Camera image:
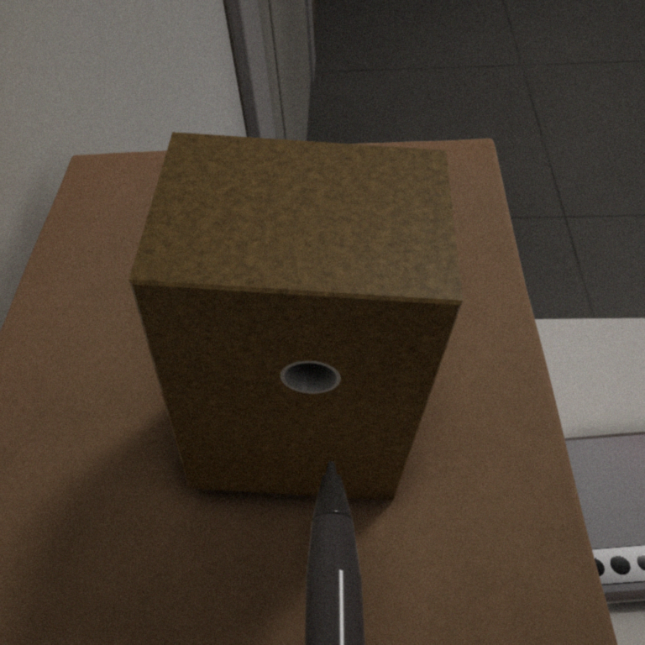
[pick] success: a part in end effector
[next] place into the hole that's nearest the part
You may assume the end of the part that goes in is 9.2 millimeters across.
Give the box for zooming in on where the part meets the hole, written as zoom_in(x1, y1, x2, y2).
zoom_in(130, 240, 510, 620)
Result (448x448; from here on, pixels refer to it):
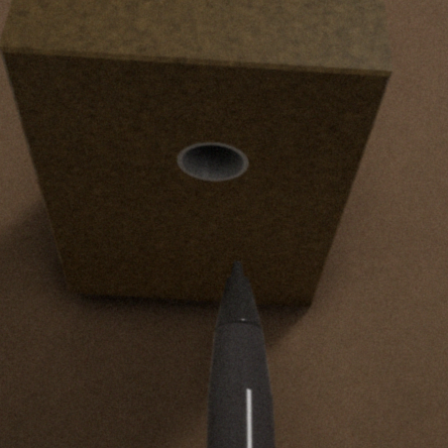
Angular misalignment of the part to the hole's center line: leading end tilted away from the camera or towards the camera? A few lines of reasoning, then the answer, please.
If it were straight, the part would be seen about 65° from end-on
It's seen about 60° from end-on
Its rear end leans 65 - 60 = 5° towards the camera, so its leading end points away from the camera
So: Away
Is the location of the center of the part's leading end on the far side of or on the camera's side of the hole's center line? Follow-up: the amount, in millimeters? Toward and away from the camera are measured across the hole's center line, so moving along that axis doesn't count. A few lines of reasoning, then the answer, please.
Leading end at (237, 260), hole at (212, 162)
Gap along the axis ≈ 16.1 mm
Pushed straight in, it lands at (240, 173)
Its miss has a component of 9.5 px away from the camera
Scale that way ≈ 3.17 px/mm
Offset = 9.5 / 3.17 = 3.0 mm
So: Far side, 3.0 mm
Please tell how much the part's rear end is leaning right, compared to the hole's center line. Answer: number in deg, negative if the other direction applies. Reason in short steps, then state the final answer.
Leading end at (237, 260)
20 mm back along its center line: (239, 387)
If it were straight, that would be at (232, 391)
The difference has a component of 7.4 px right
At about 7.12 px/mm, that's 7.4 / 7.12 = 1.0 mm
Its rear end leans asin(1.0 / 20) = 3° that way, so its leading end points left
So: 3
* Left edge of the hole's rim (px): (181, 160)
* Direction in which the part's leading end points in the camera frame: [-0.01, -0.74, 0.67]
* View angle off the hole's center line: 58 degrees
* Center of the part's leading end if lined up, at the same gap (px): (207, 250)
